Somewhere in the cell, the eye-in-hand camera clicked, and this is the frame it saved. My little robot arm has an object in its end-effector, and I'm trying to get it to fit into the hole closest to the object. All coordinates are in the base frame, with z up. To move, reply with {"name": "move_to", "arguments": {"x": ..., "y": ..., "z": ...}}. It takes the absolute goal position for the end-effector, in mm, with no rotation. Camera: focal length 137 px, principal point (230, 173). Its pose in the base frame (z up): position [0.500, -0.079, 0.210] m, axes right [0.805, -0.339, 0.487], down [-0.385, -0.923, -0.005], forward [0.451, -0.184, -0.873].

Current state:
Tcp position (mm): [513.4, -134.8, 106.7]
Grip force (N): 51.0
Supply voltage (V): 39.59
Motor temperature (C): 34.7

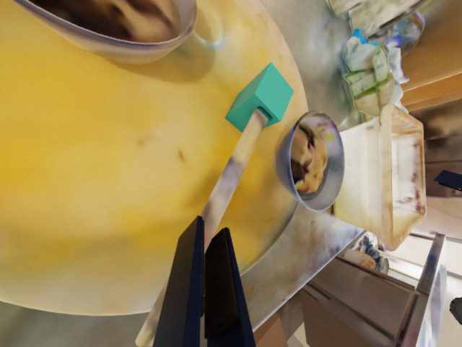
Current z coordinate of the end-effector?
106.7

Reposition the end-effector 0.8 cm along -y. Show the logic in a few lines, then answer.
Now at [513.4, -134.8, 106.7]
Move by [0.0, -8.0, 0.0]
x: 513.4 + 0.0 = 513.4
y: -134.8 - 8.0 = -142.8
z: 106.7 + 0.0 = 106.7
=> {"name": "move_to", "arguments": {"x": 513.4, "y": -142.8, "z": 106.7}}
